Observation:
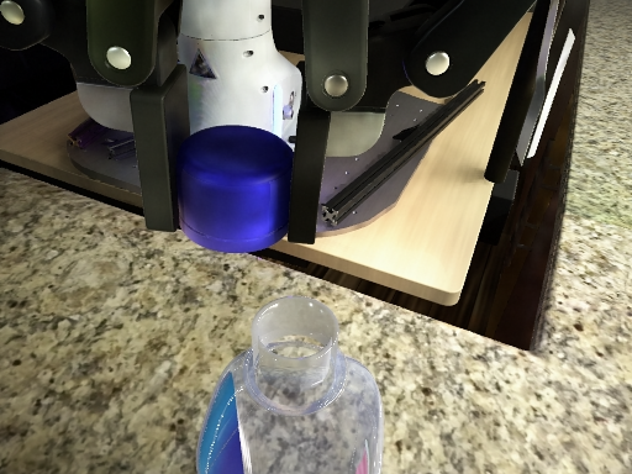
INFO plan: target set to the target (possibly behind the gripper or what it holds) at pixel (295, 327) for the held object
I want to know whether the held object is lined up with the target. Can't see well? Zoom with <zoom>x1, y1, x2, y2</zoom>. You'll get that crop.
<zoom>110, 100, 420, 410</zoom>
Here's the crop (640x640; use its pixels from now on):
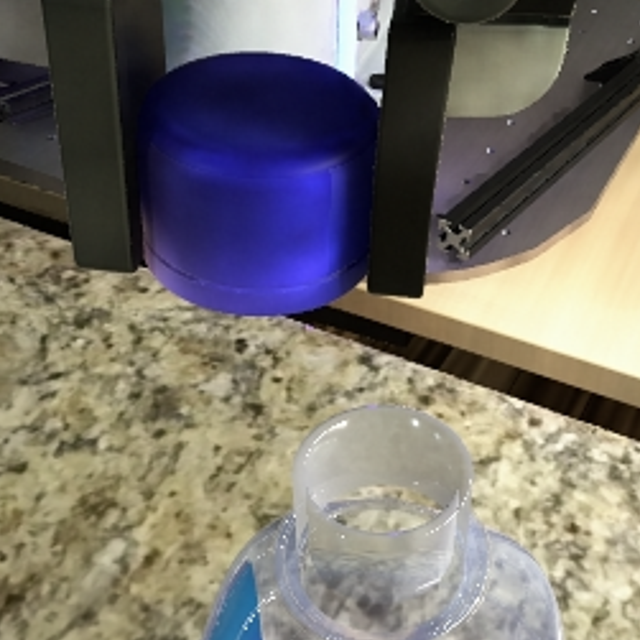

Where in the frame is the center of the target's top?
[383, 468]

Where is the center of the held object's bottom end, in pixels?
[261, 241]

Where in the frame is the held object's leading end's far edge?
[264, 177]

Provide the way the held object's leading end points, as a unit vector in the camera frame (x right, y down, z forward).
[-0.10, 0.77, 0.63]

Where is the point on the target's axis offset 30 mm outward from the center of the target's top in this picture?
[387, 303]

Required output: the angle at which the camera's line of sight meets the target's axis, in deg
41

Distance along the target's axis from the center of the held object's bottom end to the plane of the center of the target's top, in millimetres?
27 mm

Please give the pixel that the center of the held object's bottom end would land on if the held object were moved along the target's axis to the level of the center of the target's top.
[271, 386]

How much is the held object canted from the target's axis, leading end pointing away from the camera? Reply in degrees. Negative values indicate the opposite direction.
1

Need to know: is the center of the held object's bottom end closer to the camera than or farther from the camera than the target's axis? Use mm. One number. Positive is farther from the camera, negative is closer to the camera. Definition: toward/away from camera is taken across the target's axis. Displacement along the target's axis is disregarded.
17

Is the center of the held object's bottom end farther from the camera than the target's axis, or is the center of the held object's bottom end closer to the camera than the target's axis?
Farther

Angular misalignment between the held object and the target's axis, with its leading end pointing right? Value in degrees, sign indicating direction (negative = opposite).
-3

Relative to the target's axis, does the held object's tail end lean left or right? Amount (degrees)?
3° right
